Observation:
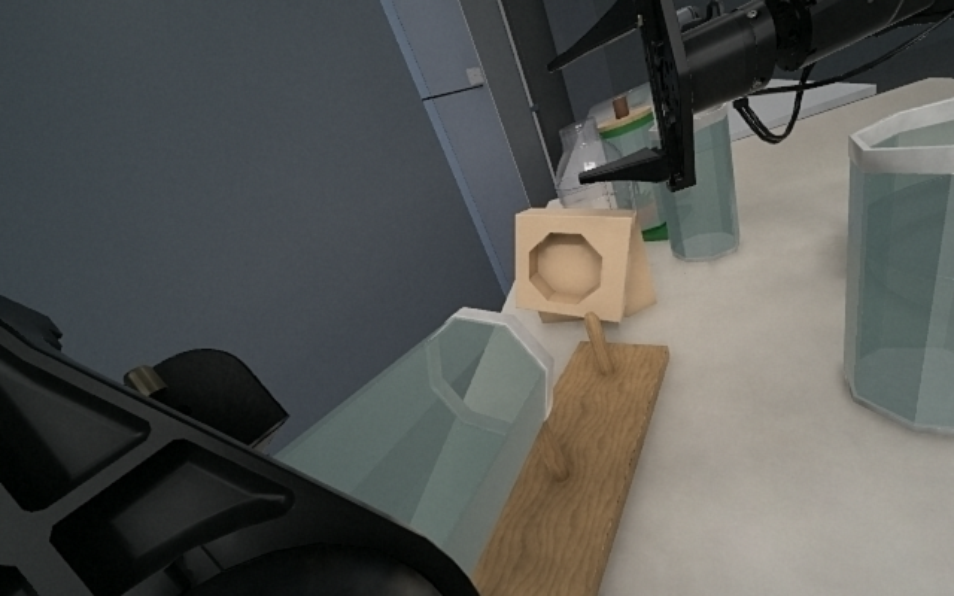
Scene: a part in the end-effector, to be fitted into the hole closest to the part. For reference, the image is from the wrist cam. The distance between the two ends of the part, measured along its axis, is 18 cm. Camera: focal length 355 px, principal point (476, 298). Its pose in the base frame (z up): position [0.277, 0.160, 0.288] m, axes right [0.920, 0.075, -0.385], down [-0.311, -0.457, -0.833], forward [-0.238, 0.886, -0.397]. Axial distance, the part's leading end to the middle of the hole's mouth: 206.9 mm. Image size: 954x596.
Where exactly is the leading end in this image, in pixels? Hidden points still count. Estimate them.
(490, 368)
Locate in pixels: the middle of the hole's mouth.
(563, 269)
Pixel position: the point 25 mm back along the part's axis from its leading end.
(471, 391)
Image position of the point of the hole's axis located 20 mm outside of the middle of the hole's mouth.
(558, 274)
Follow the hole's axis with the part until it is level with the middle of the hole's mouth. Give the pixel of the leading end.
(568, 274)
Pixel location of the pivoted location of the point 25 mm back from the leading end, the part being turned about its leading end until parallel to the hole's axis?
(471, 391)
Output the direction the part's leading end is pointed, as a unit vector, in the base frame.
[0.33, 0.92, -0.21]
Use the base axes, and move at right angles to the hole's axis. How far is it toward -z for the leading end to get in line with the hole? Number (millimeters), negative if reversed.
-6
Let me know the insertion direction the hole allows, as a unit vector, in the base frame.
[0.32, 0.92, -0.22]
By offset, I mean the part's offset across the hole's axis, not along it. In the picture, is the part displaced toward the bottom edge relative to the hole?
Yes
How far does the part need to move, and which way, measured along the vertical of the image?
5 mm toward the top
